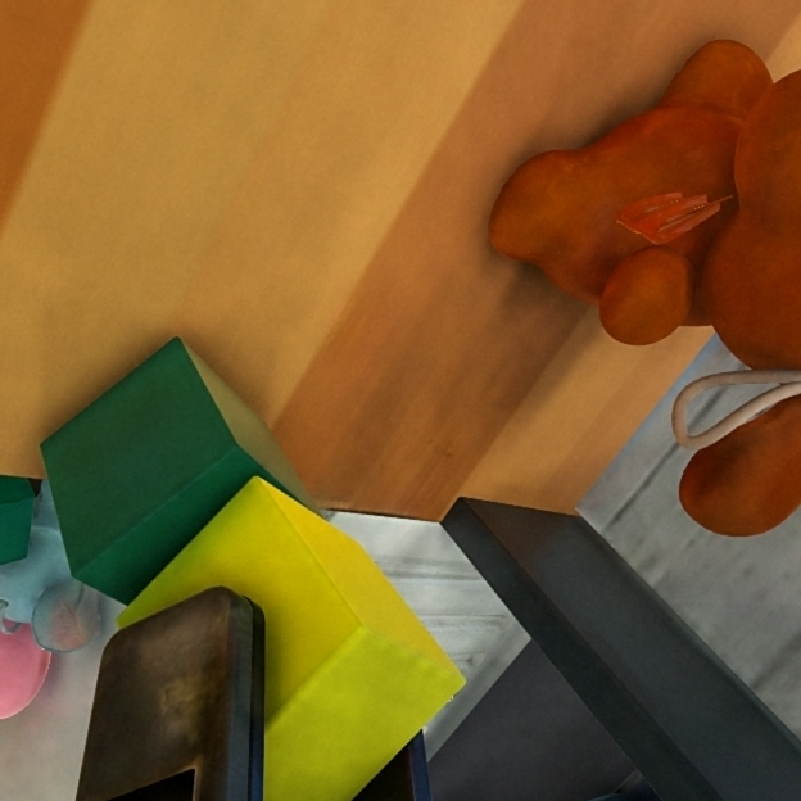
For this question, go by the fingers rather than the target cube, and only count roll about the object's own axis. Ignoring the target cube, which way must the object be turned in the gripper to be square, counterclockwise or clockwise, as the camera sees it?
It must be turned clockwise in the gripper.
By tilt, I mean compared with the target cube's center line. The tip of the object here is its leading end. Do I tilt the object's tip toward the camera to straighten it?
Yes.
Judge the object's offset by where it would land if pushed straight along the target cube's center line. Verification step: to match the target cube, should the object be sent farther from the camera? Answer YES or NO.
NO
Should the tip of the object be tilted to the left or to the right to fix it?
The tip should be tilted to the right.
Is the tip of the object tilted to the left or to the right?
The tip is tilted to the left.
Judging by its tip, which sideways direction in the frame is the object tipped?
Left
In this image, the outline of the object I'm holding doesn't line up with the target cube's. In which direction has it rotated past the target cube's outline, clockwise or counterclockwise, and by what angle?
Counterclockwise, 5.9°.
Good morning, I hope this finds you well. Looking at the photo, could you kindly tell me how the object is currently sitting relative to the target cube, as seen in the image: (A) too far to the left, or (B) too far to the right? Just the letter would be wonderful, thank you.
B
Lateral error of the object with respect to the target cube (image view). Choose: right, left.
Right
